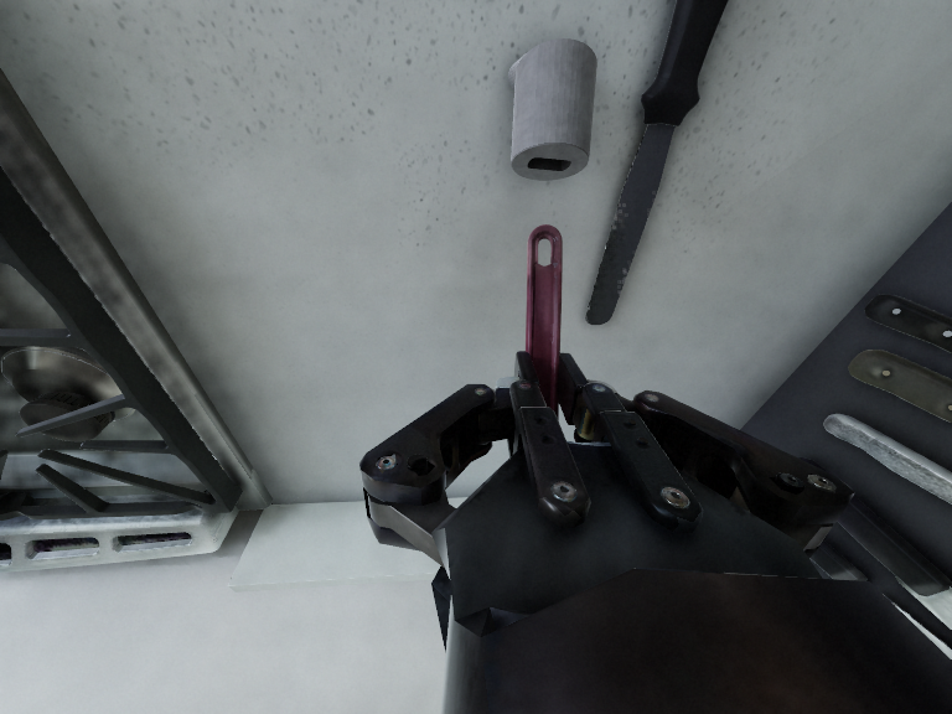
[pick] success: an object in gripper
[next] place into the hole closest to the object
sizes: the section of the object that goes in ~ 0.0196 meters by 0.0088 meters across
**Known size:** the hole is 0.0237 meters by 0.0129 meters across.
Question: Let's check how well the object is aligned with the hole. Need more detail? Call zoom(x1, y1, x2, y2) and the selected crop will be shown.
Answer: zoom(450, 70, 720, 340)
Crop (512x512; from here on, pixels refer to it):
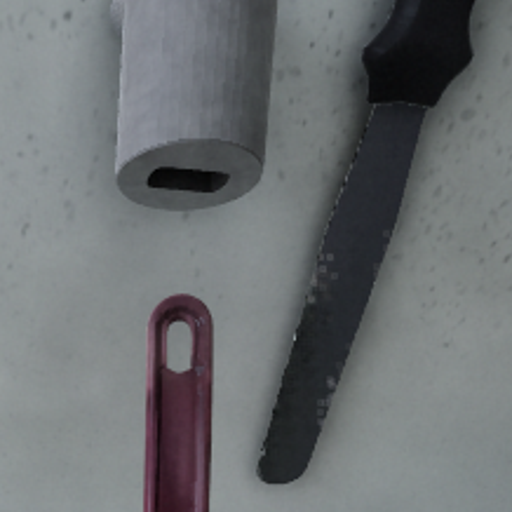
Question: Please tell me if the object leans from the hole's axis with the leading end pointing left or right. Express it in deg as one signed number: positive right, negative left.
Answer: -3
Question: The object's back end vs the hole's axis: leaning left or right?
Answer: Right
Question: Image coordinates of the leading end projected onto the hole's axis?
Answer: (179, 297)
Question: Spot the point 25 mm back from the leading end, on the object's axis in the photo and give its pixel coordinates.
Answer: (179, 375)
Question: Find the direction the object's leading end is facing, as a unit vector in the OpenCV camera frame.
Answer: [0.04, -0.99, 0.15]
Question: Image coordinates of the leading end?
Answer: (179, 297)
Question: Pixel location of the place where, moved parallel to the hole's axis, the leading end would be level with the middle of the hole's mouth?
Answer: (187, 180)
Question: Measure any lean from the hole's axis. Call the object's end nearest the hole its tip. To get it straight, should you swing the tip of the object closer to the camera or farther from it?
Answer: closer
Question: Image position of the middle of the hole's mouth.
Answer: (187, 180)
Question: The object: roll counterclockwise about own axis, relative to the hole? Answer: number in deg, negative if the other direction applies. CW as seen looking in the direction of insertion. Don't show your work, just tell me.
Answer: +13
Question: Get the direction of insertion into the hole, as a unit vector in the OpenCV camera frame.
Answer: [0.04, -0.99, -0.14]
